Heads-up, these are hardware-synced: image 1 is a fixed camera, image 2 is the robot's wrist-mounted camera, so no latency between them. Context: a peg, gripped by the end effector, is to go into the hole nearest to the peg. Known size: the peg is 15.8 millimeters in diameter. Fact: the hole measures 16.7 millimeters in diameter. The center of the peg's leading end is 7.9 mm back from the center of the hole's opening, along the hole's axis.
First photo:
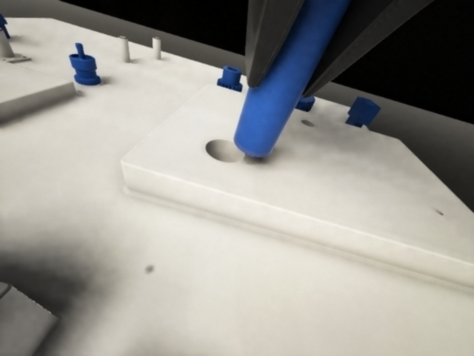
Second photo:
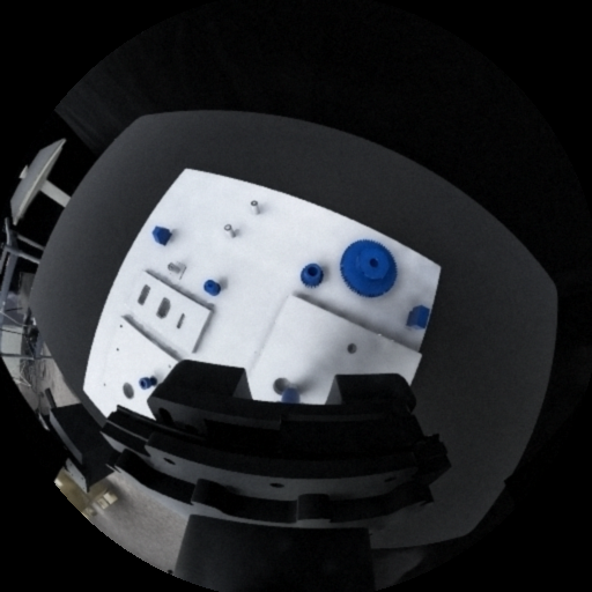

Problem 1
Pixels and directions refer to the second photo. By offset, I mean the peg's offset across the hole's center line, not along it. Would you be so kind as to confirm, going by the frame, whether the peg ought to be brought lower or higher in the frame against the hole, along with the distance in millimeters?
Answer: Higher, 6.4 mm
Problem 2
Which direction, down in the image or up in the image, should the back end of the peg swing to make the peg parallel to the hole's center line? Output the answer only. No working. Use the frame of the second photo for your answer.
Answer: Up
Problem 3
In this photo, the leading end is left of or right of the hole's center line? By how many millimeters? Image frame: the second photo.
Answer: Right, 8.1 mm
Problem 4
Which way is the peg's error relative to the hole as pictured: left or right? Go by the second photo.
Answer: Right
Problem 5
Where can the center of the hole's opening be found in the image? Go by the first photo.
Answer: (225, 149)
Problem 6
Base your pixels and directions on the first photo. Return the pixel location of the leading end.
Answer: (252, 143)
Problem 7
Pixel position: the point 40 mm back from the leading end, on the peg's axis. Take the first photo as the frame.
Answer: (305, 14)
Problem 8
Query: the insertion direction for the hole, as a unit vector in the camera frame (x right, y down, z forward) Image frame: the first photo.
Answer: [-0.22, 0.73, 0.65]
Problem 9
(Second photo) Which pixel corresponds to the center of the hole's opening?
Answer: (282, 386)
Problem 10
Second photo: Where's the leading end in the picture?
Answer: (291, 395)
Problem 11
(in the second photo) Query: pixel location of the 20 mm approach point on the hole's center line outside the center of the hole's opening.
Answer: (280, 392)
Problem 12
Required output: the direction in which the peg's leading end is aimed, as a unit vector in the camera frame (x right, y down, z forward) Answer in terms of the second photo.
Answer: [0.01, 0.06, 1.00]
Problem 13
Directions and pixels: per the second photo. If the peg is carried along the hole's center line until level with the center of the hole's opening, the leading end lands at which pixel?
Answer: (291, 393)
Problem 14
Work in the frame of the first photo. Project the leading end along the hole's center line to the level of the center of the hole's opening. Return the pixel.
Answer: (247, 159)
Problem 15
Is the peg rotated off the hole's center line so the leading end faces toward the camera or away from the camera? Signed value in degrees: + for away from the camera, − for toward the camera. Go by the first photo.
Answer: 7
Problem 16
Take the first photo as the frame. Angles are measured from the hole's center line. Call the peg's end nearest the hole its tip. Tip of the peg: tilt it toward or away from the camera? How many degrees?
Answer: Toward, 7°
